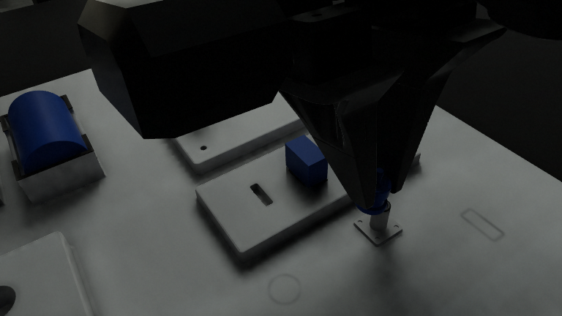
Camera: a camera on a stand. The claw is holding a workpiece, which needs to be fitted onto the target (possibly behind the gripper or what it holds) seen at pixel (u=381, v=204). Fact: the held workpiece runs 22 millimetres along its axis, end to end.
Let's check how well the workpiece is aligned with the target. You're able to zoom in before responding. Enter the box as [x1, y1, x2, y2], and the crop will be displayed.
[300, 140, 400, 240]
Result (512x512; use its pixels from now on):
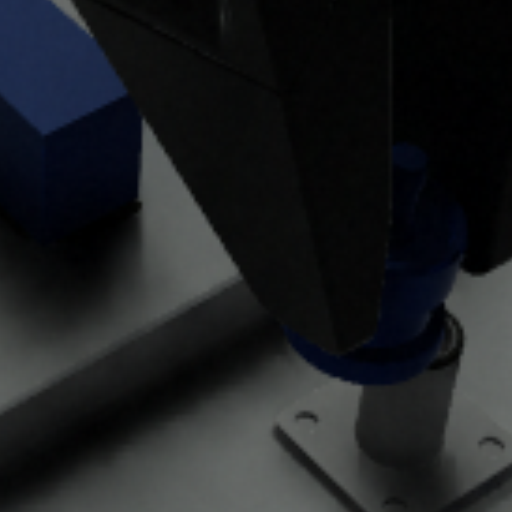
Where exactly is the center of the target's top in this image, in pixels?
(418, 331)
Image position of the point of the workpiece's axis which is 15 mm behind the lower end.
(392, 213)
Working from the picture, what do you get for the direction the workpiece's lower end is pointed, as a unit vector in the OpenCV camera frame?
[-0.04, 0.71, 0.70]
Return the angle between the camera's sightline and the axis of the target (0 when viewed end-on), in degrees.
41.7
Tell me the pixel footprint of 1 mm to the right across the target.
11.3
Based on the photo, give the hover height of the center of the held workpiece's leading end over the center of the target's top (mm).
2.6
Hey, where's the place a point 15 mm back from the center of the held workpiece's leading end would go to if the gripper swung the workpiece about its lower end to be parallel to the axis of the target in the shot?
(378, 210)
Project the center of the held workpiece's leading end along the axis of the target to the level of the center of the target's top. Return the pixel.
(356, 343)
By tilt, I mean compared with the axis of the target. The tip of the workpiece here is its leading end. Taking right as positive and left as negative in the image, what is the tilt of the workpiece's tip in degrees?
-4.6°
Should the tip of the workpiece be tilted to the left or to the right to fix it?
The tip should be tilted to the right.
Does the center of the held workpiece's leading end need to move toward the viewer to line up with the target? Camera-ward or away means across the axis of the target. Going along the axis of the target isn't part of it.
no
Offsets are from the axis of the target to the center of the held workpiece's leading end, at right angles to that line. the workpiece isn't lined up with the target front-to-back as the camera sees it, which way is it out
forward, toward the camera
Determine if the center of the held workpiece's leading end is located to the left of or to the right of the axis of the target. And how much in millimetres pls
5.2 mm left
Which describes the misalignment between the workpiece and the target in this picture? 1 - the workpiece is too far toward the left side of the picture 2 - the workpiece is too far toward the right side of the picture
1
